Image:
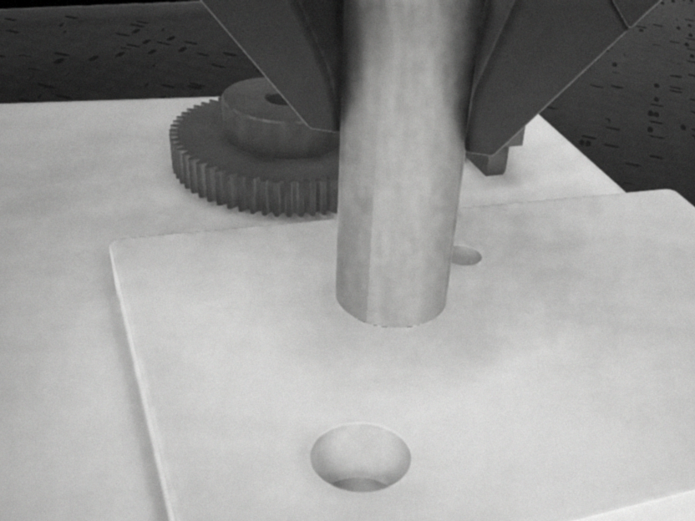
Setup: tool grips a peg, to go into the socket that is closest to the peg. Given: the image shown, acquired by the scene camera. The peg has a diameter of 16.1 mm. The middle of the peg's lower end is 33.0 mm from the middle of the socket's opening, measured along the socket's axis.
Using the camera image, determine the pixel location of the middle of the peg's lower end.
(391, 297)
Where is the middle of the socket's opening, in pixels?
(361, 455)
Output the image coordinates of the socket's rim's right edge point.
(411, 457)
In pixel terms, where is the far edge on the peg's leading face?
(392, 267)
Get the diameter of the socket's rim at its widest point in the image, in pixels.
100
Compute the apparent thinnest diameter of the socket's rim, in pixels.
68
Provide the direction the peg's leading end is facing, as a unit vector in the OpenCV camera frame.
[-0.14, 0.76, 0.64]
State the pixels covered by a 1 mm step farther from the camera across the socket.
4.0
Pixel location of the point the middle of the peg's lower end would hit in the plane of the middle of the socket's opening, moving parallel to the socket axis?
(379, 461)
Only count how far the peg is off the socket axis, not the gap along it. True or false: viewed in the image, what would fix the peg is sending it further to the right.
False
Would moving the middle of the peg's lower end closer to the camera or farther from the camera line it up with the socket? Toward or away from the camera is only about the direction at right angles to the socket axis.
Farther
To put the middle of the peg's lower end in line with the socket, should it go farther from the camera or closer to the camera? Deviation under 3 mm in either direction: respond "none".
none
